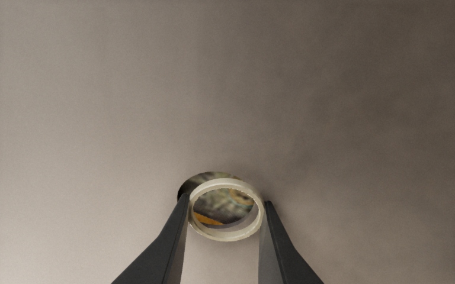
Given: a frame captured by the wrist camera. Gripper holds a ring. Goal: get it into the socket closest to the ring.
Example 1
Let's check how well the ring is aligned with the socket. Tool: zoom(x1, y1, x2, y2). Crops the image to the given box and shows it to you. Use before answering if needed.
zoom(90, 94, 280, 284)
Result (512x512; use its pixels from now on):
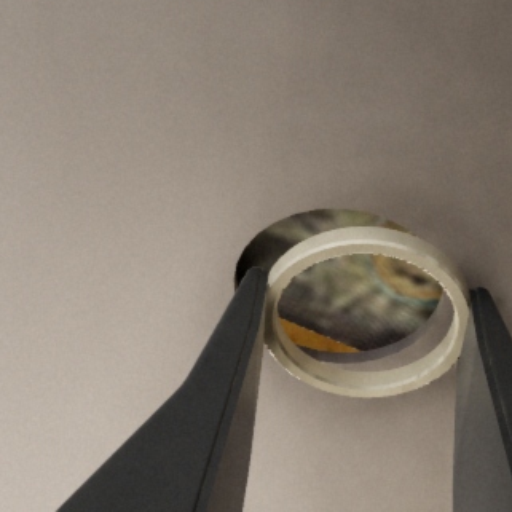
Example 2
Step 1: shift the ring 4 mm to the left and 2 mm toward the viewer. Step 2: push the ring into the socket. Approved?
Yes. It's already straight, so go ahead.
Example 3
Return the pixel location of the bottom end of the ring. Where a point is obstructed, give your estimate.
(365, 308)
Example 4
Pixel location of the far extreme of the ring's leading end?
(360, 382)
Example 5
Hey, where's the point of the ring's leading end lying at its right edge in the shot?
(470, 314)
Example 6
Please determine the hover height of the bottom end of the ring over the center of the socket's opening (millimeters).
2 mm
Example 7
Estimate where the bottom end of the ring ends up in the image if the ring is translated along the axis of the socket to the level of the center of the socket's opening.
(366, 299)
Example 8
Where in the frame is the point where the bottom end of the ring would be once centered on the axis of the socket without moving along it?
(338, 298)
